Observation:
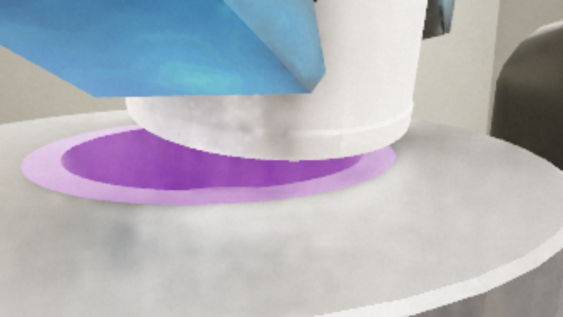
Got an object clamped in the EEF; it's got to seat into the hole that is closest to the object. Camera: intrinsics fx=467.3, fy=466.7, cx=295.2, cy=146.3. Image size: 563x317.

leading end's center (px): [270, 103]
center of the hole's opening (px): [219, 146]
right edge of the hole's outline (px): [359, 144]
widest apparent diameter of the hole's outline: 302 px
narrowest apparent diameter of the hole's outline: 67 px
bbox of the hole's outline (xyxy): [61, 122, 363, 190]
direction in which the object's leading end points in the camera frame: [-0.08, 0.92, 0.39]
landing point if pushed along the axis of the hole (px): [271, 152]
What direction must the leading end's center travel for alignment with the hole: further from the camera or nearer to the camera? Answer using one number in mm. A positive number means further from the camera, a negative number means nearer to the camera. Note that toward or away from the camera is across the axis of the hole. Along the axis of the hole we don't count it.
4.8
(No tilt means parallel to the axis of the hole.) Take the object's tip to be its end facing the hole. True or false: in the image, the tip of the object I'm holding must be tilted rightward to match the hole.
True
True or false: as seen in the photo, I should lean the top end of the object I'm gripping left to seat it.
True
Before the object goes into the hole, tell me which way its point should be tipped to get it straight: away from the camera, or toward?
Toward
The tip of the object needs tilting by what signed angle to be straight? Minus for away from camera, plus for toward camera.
+11°
